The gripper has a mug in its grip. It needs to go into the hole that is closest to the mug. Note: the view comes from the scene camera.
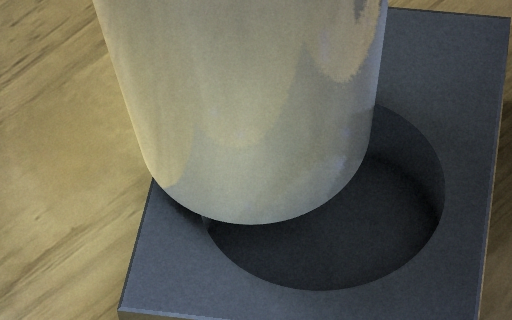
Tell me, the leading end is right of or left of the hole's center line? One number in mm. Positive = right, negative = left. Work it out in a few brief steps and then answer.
Leading end at x=254, y=128, hole at x=321, y=188
Gap along the axis ≈ 10.9 mm
Pushed straight in, it lands at x=256, y=151
Its miss has a component of 62.0 px left
Scale that way ≈ 3.36 px/mm
Offset = 62.0 / 3.36 = 18.5 mm
=> -18.5

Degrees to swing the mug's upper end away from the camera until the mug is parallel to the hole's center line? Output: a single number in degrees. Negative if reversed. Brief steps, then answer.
If it were straight, the mug would be seen about 40° from end-on
It's seen about 34° from end-on
Its upper end leans 40 - 34 = 6° towards the camera, so its leading end points away from the camera
=> 6

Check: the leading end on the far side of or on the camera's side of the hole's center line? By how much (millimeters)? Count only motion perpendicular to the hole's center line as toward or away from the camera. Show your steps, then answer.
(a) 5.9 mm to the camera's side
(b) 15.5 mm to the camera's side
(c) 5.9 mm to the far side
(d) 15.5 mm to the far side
Leading end at x=254, y=128, hole at x=321, y=188
Gap along the axis ≈ 10.9 mm
Pushed straight in, it lands at x=256, y=151
Its miss has a component of 40.8 px away from the camera
Scale that way ≈ 2.63 px/mm
Offset = 40.8 / 2.63 = 15.5 mm
=> d

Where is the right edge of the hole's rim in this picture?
x=445, y=180

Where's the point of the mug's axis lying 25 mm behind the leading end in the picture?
x=250, y=79

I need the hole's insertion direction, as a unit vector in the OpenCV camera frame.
[0.05, 0.62, 0.78]

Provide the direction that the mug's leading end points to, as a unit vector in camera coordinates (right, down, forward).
[0.05, 0.54, 0.84]

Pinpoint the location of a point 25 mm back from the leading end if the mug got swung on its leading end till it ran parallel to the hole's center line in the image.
x=249, y=72
